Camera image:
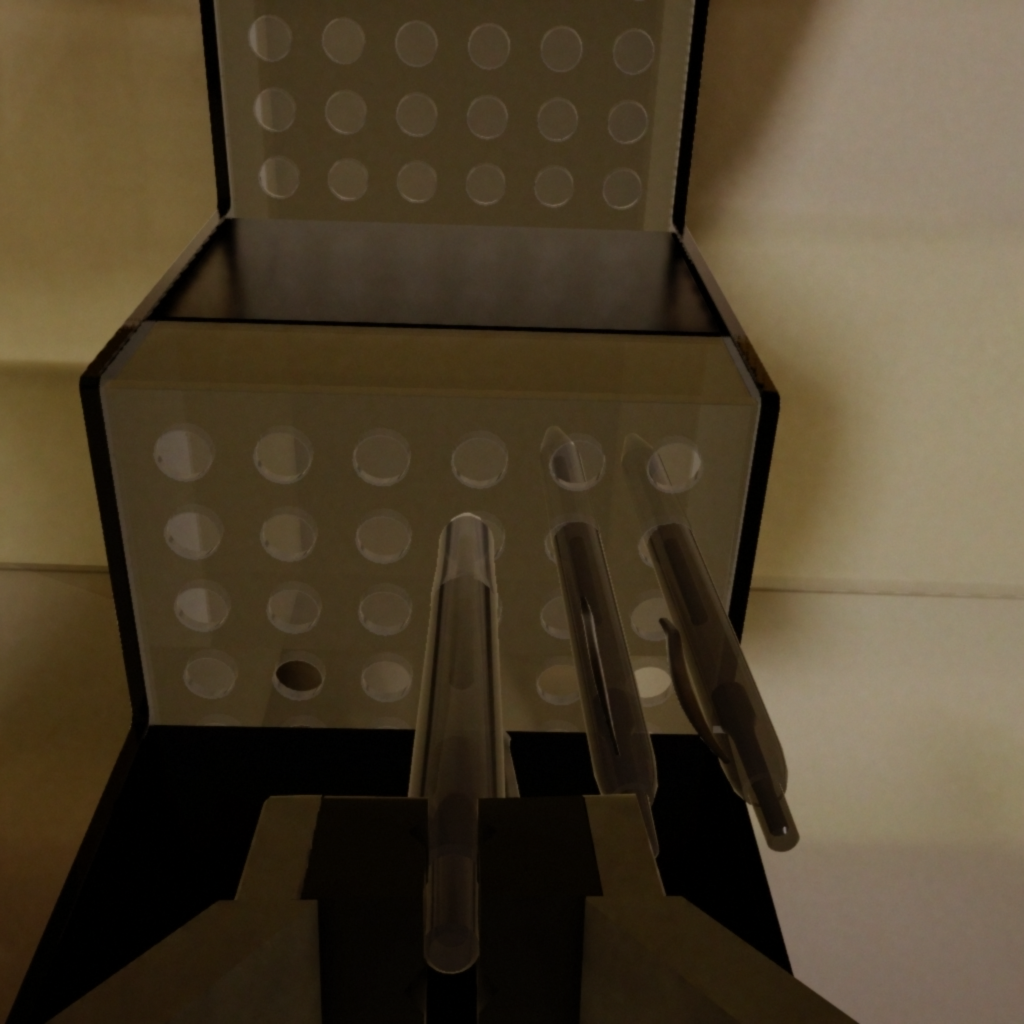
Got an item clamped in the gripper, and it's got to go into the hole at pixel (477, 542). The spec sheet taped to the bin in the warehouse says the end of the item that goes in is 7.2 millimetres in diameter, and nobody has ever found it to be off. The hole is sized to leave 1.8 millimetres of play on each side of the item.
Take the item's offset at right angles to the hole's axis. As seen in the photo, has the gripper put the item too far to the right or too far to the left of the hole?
It has put it too far to the left.
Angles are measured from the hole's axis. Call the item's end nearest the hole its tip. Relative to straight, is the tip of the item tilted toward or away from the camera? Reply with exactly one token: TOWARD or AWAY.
AWAY
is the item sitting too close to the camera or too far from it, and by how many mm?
too close to the camera, 9 mm
